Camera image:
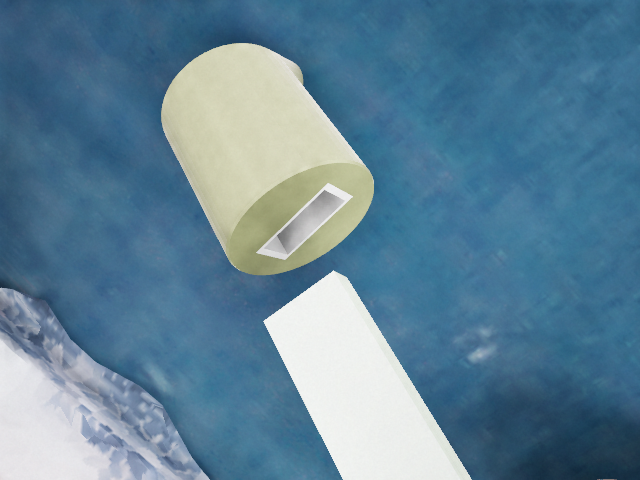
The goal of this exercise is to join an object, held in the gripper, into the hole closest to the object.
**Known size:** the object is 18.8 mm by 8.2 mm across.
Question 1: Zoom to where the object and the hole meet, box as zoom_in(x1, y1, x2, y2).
zoom_in(100, 90, 490, 480)
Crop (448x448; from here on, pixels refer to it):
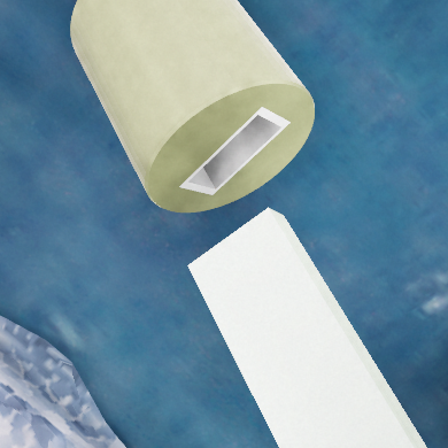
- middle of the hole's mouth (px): (235, 154)
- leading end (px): (236, 239)
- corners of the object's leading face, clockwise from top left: (187, 265), (268, 207), (283, 215), (208, 268)
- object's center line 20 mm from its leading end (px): (289, 335)
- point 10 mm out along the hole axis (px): (258, 191)
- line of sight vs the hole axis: 59.7°
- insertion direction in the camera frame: [-0.48, -0.74, 0.46]
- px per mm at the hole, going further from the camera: 2.4
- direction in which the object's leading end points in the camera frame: [-0.48, -0.78, 0.41]
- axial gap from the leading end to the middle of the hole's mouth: 17.0 mm
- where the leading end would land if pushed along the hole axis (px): (197, 172)
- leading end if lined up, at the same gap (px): (276, 218)

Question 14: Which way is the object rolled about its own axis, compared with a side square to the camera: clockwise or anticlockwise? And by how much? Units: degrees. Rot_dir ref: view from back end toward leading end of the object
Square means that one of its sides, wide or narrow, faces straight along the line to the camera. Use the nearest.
anticlockwise, 17.6°

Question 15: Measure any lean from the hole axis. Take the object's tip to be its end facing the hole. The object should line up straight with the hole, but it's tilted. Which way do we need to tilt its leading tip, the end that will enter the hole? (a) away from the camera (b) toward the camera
a

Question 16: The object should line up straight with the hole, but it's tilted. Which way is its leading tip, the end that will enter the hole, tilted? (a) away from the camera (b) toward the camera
b

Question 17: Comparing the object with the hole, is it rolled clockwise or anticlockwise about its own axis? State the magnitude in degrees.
clockwise, 9.0°

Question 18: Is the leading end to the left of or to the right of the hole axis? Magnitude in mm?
left, 8.6 mm
